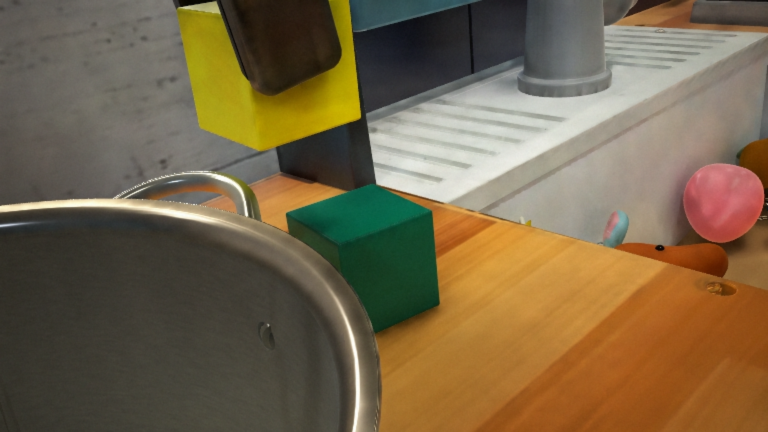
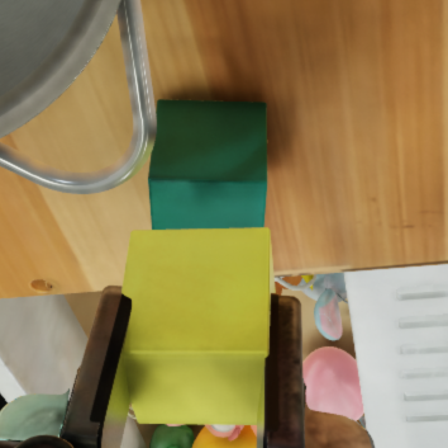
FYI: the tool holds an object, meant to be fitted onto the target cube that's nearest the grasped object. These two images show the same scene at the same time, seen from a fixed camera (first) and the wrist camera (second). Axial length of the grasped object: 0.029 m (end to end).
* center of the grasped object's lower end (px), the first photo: [279, 124]
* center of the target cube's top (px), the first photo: [357, 211]
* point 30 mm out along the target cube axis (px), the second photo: [202, 319]
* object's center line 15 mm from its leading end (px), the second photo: [202, 328]
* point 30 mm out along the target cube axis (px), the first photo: [343, 102]
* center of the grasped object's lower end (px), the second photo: [206, 268]
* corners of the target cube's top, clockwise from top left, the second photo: [146, 178], [268, 182], [262, 255], [152, 252]
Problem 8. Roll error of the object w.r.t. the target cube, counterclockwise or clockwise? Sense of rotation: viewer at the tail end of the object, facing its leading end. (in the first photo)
counterclockwise
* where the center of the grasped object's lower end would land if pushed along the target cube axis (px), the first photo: [296, 230]
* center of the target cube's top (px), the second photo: [207, 219]
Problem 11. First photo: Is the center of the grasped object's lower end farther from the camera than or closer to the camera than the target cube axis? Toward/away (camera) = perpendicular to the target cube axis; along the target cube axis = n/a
closer
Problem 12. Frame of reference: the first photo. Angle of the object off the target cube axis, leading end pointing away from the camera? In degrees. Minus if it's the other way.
1
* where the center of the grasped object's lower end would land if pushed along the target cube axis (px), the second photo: [211, 171]
